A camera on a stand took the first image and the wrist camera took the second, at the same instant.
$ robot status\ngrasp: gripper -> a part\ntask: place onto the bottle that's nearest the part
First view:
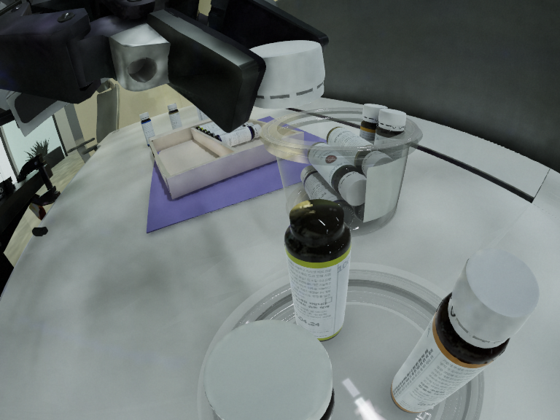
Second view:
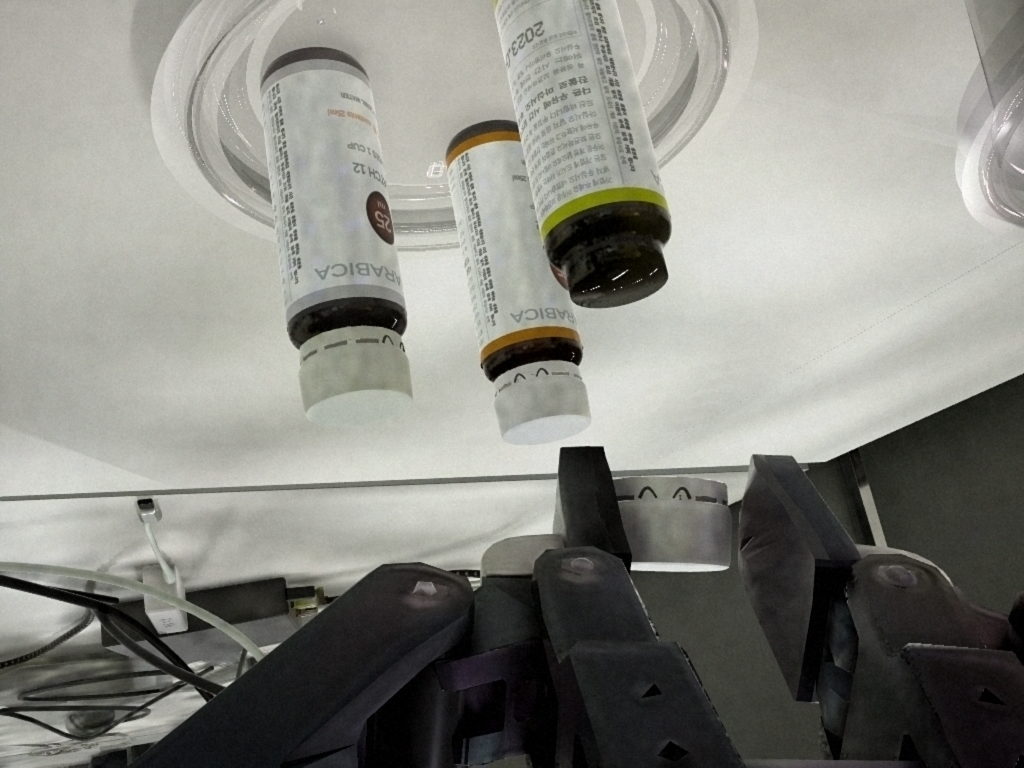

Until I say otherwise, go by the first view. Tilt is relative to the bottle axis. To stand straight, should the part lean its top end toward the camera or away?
away
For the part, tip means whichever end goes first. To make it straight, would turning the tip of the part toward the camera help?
Yes
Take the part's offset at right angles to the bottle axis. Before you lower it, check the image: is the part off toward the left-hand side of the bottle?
Yes
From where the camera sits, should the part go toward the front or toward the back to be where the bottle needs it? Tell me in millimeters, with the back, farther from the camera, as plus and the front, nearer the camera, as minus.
-2.0 mm
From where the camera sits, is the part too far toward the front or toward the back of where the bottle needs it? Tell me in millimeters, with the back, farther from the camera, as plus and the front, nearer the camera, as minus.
+2.0 mm
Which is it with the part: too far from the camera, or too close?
Too far from the camera, 2.0 mm.
